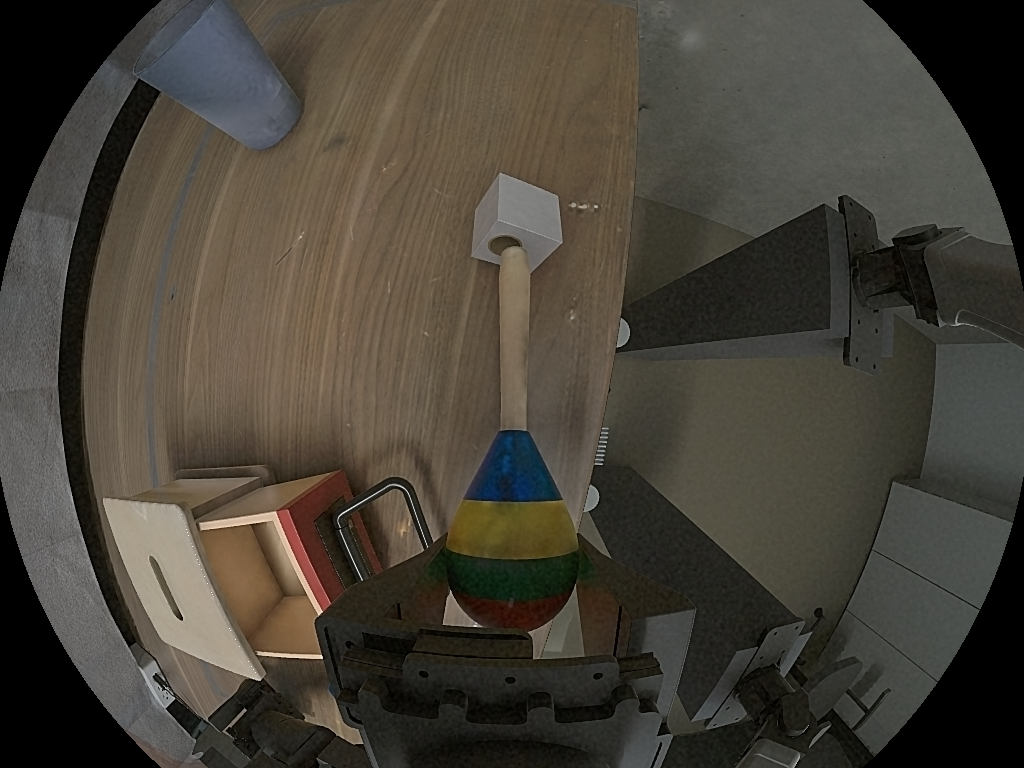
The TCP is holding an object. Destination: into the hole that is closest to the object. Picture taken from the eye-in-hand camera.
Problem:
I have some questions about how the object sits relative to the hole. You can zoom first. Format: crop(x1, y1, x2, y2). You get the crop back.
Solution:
crop(440, 200, 600, 360)
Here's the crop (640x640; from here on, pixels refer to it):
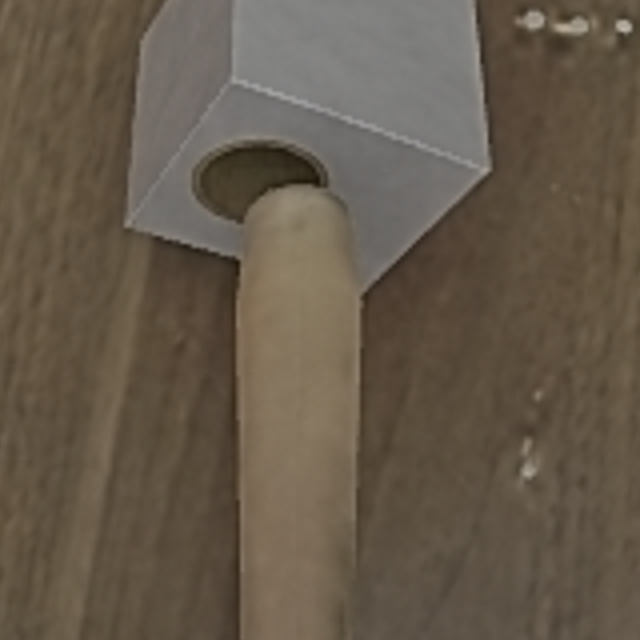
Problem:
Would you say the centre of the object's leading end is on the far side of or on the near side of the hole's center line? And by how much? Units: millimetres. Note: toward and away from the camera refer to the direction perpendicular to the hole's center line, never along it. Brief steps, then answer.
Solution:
Leading end at [300, 207], hole at [260, 183]
Gap along the axis ≈ 7.2 mm
Pushed straight in, it lands at [300, 168]
Its miss has a component of 15.6 px to the near side
Scale that way ≈ 4.34 px/mm
Offset = 15.6 / 4.34 = 3.6 mm
Answer: Near side, 3.6 mm
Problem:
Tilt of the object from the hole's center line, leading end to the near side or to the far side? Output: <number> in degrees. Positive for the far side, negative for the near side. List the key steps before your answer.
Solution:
Leading end at [300, 207]
50 mm back along its center line: [297, 529]
If it were straight, that would be at [299, 527]
The difference has a component of 2.3 px to the far side
At about 3.46 px/mm, that's 2.3 / 3.46 = 0.7 mm
Its tail end leans asin(0.7 / 50) = 1° that way, so its leading end points to the near side
Answer: -1
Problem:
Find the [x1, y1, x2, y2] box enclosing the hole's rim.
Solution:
[200, 145, 319, 219]
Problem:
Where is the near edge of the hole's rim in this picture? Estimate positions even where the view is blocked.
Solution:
[259, 145]
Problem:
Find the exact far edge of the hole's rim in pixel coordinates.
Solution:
[260, 219]
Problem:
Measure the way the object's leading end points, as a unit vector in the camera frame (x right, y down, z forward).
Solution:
[0.01, -0.96, 0.28]
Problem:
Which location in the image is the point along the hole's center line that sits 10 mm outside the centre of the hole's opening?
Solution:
[259, 238]
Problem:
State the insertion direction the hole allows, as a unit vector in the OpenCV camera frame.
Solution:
[0.00, -0.96, 0.29]
